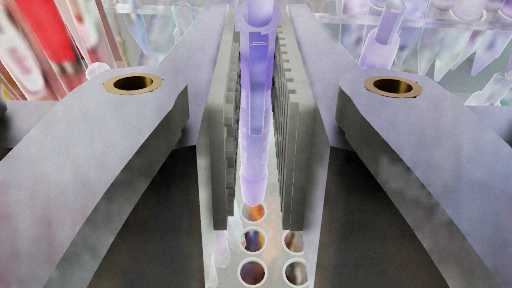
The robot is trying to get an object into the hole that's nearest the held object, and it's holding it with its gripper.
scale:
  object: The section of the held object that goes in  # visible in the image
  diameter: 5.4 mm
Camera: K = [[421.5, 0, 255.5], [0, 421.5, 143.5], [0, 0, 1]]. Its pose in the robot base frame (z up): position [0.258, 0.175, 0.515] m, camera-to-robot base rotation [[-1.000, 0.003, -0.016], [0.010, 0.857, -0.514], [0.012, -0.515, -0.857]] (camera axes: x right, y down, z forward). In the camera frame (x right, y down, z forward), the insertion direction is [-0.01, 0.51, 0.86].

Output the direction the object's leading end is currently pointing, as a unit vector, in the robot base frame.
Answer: [0.00, -0.10, -1.00]

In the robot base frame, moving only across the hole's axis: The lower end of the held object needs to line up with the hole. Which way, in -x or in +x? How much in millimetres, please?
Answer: -x, 0.2 mm

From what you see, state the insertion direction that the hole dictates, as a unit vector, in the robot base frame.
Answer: [0.00, 0.00, -1.00]

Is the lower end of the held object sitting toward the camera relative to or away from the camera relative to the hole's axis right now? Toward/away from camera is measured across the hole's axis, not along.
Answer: away

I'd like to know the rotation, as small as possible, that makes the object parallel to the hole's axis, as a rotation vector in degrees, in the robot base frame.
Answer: [6, 0, 0]

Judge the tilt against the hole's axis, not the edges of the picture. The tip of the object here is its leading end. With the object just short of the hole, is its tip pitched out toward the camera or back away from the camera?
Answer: Back away from the camera

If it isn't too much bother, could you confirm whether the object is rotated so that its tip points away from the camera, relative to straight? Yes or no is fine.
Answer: Yes
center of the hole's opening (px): (253, 210)
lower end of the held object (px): (252, 205)
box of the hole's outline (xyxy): [241, 199, 264, 221]
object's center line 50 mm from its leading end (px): (253, 167)
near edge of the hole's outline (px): (253, 221)
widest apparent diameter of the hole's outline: 24 px
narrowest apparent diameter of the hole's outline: 22 px
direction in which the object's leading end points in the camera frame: [-0.02, 0.43, 0.90]
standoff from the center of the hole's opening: 0.7 mm
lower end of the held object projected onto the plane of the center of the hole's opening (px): (252, 206)
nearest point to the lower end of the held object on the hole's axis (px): (253, 209)
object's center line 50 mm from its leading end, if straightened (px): (253, 156)
